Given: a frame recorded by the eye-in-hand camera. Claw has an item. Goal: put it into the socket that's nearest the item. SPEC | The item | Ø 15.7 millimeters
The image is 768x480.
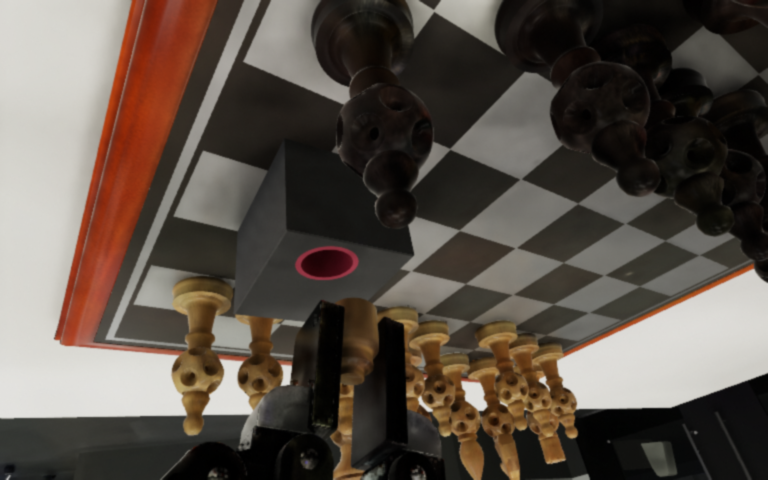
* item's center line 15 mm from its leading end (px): (352, 352)
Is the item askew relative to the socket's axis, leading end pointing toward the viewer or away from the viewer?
away
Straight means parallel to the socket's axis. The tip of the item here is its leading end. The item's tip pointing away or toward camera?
away
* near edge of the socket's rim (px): (325, 249)
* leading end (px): (353, 309)
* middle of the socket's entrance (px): (327, 264)
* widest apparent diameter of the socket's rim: 52 px
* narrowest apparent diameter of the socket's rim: 28 px
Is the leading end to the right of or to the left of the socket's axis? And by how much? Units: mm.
7.1 mm right
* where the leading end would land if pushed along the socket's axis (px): (348, 262)
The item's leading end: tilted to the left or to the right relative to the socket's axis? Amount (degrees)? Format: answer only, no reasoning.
8° right
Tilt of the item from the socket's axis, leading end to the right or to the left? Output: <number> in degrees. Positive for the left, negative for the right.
-8
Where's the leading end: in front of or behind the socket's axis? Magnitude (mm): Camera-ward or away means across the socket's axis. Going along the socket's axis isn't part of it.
0.3 mm behind
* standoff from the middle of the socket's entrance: 17.6 mm
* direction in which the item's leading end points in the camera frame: [-0.01, -0.73, 0.68]
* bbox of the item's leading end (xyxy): [330, 296, 377, 322]
